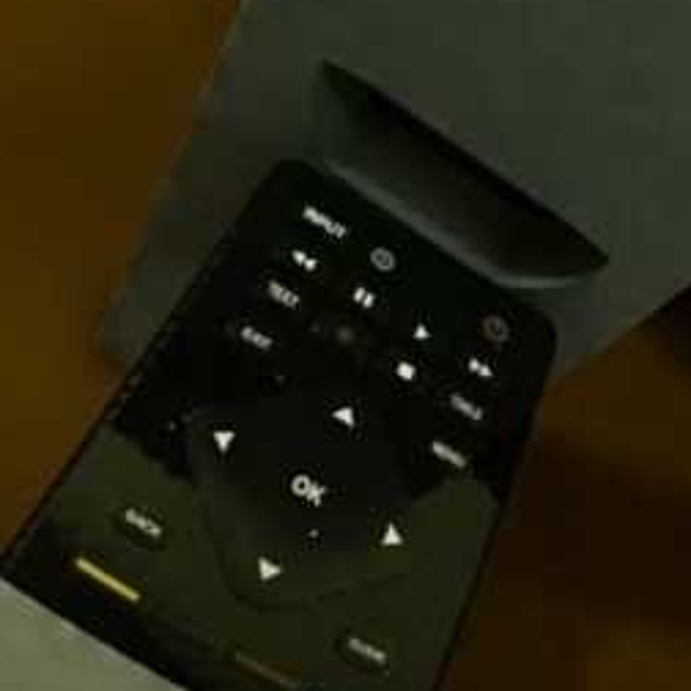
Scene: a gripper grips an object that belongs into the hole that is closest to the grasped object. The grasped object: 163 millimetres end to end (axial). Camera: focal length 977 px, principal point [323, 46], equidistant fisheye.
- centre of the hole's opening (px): [441, 193]
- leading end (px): [402, 267]
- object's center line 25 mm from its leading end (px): [348, 377]
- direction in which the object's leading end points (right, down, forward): [0.38, -0.52, 0.77]
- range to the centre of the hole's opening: 16.0 cm
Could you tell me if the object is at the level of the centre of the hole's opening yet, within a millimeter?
no
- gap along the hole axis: 6.7 mm
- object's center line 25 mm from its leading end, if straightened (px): [335, 377]
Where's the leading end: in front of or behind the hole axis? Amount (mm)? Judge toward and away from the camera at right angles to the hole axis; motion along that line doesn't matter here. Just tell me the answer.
13.6 mm behind
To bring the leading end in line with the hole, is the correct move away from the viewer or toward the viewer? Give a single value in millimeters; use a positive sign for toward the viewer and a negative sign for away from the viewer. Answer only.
13.6
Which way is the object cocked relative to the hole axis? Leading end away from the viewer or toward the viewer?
away
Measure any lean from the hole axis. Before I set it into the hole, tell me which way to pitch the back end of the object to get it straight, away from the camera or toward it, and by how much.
Away from the camera by 4°
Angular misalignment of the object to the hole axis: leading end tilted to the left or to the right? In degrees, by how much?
4 degrees left
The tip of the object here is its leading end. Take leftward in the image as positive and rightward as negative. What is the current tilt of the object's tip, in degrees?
4°
